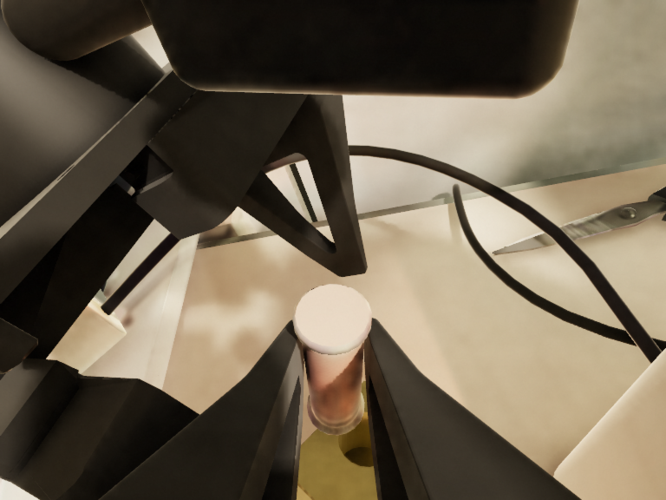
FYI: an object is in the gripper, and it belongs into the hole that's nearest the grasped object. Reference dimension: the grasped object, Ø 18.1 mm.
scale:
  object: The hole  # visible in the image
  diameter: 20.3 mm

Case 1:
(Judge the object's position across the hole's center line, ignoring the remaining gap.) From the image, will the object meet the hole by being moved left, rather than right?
No
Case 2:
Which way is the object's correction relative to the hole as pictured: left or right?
Right
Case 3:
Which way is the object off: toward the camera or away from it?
Toward the camera, 3.6 mm.
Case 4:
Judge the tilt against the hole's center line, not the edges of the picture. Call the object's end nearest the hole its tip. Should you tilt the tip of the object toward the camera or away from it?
toward
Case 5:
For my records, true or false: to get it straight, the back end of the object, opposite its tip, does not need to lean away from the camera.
False
